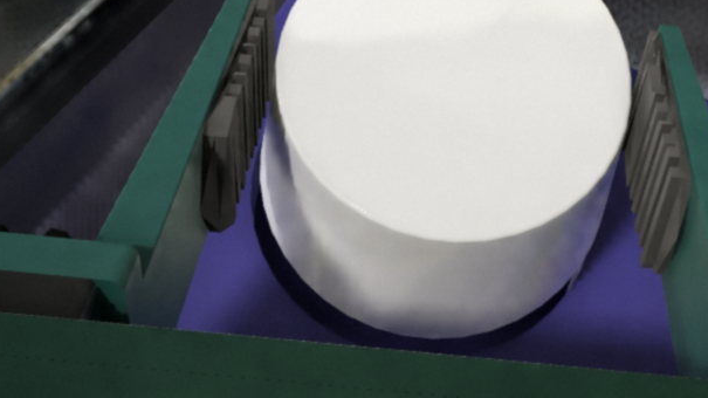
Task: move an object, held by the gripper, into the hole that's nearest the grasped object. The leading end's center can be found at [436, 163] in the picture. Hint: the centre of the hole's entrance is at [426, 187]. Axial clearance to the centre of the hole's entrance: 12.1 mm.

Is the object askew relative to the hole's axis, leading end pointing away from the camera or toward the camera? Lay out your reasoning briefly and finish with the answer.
Leading end at [436, 163]
50 mm back along its center line: [457, 67]
If it were straight, that would be at [466, 40]
The difference has a component of 26.7 px toward the camera
At about 4.22 px/mm, that's 26.7 / 4.22 = 6.3 mm
Its rear end leans asin(6.3 / 50) = 7° that way, so its leading end points away from the camera
So: away

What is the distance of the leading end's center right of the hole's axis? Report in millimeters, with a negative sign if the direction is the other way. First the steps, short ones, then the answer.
Leading end at [436, 163], hole at [426, 187]
Gap along the axis ≈ 12.1 mm
Pushed straight in, it lands at [430, 186]
Its miss has a component of 4.0 px right
Scale that way ≈ 4.05 px/mm
Offset = 4.0 / 4.05 = 1.0 mm
So: 1.0

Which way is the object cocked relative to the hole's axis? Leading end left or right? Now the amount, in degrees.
right, 1°

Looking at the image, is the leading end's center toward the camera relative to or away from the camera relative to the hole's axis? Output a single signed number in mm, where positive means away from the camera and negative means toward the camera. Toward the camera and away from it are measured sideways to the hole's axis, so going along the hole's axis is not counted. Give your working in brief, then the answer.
Leading end at [436, 163], hole at [426, 187]
Gap along the axis ≈ 12.1 mm
Pushed straight in, it lands at [430, 186]
Its miss has a component of 1.4 px away from the camera
Scale that way ≈ 3.62 px/mm
Offset = 1.4 / 3.62 = 0.4 mm
So: 0.4

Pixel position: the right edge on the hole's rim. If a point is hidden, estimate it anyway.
[593, 226]

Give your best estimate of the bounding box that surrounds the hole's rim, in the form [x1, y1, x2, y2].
[251, 47, 593, 357]

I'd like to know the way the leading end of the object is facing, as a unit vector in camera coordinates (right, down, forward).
[-0.12, 0.46, 0.88]

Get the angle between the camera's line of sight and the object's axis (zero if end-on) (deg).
22°

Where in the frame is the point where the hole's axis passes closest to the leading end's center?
[432, 163]
